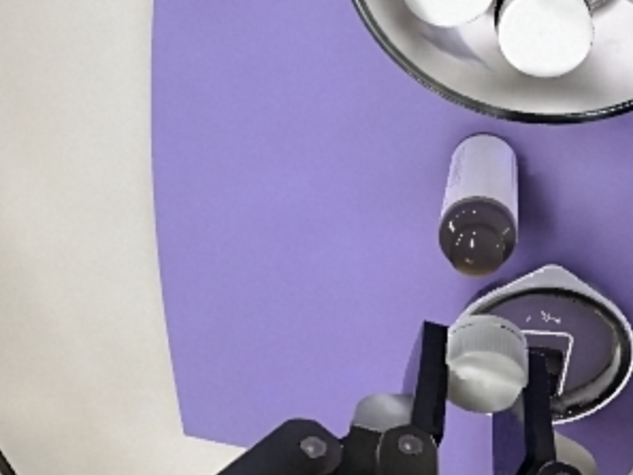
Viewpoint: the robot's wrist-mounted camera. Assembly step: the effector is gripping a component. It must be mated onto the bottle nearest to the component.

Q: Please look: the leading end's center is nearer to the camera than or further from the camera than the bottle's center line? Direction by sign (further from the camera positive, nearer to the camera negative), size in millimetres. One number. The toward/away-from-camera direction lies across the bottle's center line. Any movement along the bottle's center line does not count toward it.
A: 4.5
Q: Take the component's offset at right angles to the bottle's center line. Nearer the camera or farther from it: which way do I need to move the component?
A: Nearer the camera.
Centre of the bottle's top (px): x=476, y=255
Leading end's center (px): x=484, y=346
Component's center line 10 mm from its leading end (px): x=483, y=374
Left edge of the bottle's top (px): x=448, y=253
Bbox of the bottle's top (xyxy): [448, 231, 504, 278]
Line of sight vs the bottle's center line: 33 deg
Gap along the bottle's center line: 35.1 mm
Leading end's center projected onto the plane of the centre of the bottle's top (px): x=487, y=268
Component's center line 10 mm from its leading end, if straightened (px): x=483, y=374
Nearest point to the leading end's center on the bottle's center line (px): x=470, y=332
